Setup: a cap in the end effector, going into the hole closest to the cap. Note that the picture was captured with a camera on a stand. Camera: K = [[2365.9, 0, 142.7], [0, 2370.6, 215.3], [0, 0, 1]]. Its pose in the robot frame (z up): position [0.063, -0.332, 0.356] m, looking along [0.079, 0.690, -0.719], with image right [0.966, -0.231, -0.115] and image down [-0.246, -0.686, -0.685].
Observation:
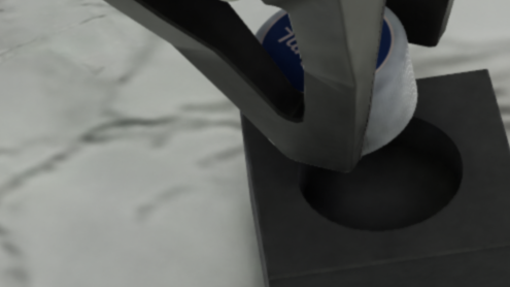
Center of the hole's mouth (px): (379, 170)
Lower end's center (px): (337, 102)
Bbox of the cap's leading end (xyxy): [258, 46, 417, 162]
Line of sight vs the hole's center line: 44°
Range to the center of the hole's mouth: 45.8 cm
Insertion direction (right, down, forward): [0.12, 0.69, 0.72]
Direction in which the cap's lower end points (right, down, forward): [0.20, 0.66, 0.73]
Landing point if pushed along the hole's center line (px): (341, 155)
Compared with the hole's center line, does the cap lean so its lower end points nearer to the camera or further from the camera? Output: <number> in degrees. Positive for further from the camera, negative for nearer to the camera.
+1
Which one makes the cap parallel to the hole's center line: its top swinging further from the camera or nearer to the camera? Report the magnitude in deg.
1° further
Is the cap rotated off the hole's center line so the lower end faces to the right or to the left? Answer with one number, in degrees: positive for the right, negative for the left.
+5
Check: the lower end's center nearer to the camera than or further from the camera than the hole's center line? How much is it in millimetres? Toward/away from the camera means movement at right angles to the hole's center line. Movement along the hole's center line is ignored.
4.8 mm further
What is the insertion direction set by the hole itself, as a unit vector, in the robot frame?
[0.00, 0.00, -1.00]
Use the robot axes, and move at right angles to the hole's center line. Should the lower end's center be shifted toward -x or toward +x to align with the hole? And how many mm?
5.8 mm +x
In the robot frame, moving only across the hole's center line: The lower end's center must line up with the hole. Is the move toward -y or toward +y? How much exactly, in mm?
6.5 mm -y
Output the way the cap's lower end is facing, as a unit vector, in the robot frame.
[0.09, 0.00, -1.00]
